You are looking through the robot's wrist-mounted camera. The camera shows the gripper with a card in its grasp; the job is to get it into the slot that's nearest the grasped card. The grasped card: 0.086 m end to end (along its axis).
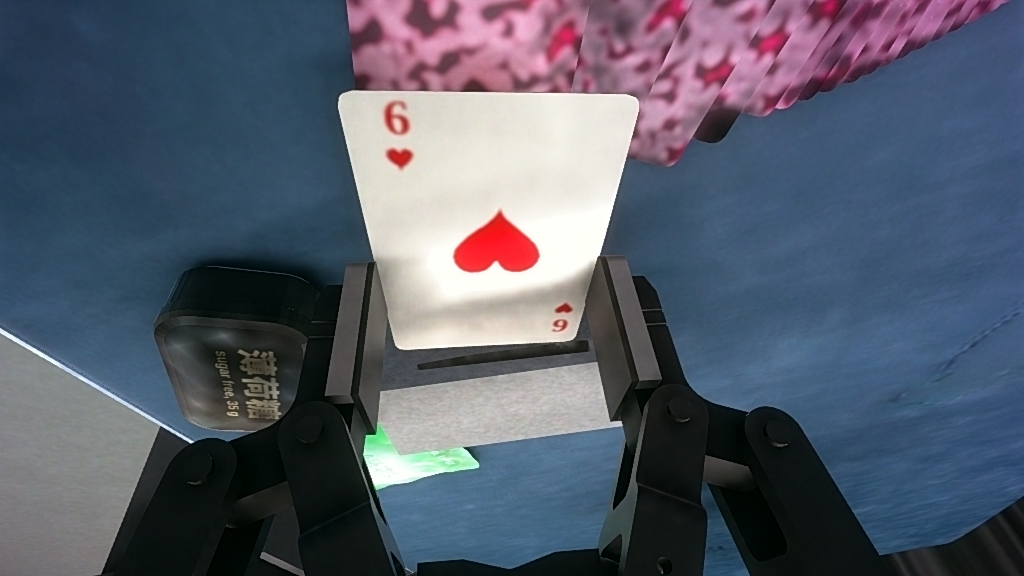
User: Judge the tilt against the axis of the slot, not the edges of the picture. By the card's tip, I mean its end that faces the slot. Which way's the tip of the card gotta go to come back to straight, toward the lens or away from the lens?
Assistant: Toward
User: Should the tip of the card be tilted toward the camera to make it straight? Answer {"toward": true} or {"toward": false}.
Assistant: {"toward": true}
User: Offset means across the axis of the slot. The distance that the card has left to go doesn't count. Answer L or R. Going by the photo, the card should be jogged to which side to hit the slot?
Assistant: R
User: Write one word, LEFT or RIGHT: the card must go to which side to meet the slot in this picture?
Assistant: RIGHT
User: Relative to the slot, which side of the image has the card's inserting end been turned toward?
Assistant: Left
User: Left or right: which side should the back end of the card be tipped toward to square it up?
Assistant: Left
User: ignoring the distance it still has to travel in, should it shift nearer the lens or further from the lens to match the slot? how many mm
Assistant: further from the lens, 6.1 mm
